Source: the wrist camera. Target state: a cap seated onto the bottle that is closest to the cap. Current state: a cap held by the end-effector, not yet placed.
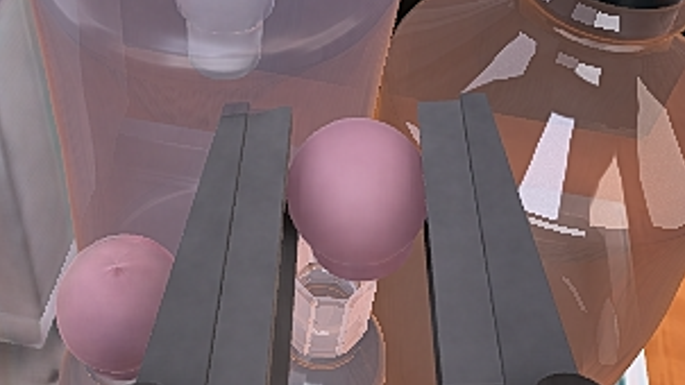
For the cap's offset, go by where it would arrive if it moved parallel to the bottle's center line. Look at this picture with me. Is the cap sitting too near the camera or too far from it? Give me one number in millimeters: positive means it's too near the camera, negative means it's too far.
-0.9 mm
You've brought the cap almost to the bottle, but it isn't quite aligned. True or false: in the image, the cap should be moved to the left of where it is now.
True
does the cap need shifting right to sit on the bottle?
no
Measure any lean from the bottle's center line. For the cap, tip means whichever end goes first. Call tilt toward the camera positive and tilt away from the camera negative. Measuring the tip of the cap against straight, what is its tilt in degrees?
+4.1°
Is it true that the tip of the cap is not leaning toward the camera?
No
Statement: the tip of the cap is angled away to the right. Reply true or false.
true
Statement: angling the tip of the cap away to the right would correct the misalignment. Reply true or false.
false
